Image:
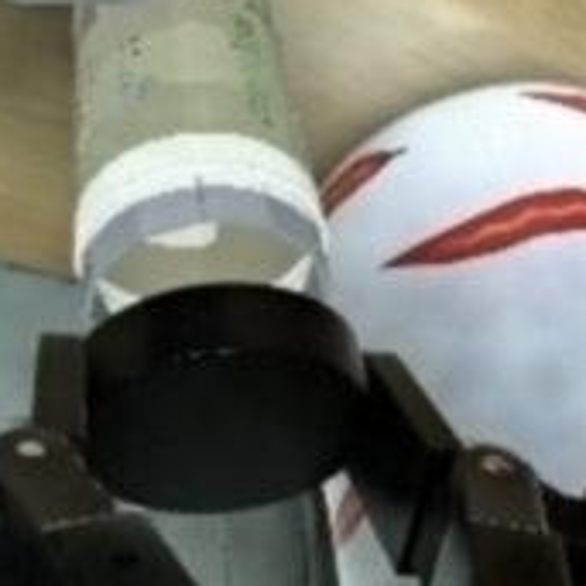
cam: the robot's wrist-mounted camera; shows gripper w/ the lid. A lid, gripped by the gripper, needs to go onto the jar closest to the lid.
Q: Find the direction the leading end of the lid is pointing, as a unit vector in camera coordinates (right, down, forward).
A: [-0.01, -0.82, 0.57]
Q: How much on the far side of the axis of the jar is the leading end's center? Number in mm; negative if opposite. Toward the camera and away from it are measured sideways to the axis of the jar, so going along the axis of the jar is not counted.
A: +1.9
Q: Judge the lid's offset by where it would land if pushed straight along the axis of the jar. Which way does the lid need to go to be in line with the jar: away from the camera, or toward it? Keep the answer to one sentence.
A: It needs to go toward the camera.
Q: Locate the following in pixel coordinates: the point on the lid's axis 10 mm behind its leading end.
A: [220, 428]
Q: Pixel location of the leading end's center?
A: [214, 378]
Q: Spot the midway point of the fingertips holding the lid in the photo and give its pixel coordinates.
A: [212, 388]
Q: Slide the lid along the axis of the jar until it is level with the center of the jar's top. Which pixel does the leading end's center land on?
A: [207, 312]
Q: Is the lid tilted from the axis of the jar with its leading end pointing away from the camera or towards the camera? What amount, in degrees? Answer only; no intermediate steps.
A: 0°
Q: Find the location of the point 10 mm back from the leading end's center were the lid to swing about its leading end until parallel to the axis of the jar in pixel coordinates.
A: [219, 428]
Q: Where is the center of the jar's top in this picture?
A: [207, 305]
